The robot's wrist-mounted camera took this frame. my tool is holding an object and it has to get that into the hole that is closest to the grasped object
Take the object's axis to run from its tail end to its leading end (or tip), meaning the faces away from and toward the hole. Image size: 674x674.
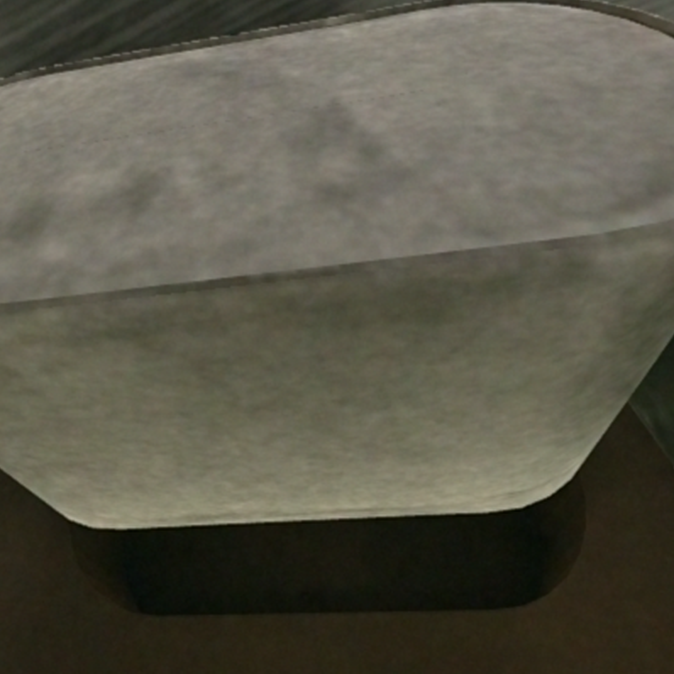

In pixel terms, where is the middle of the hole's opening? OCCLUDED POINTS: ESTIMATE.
[303, 457]
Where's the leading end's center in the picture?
[284, 379]
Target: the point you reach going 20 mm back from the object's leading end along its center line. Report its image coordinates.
[262, 291]
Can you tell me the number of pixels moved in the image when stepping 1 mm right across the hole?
6.6
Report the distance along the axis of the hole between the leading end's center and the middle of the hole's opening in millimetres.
18.1 mm
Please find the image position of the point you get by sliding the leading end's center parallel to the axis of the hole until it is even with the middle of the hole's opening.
[298, 435]
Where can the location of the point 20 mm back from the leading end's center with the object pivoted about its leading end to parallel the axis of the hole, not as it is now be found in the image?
[262, 289]
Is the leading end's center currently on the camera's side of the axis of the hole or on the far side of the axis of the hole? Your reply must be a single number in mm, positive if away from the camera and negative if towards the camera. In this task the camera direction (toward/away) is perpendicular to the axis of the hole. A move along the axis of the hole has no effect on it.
3.2
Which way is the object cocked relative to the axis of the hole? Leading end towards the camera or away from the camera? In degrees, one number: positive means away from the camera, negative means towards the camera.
0
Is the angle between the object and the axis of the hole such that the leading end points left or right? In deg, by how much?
0 deg
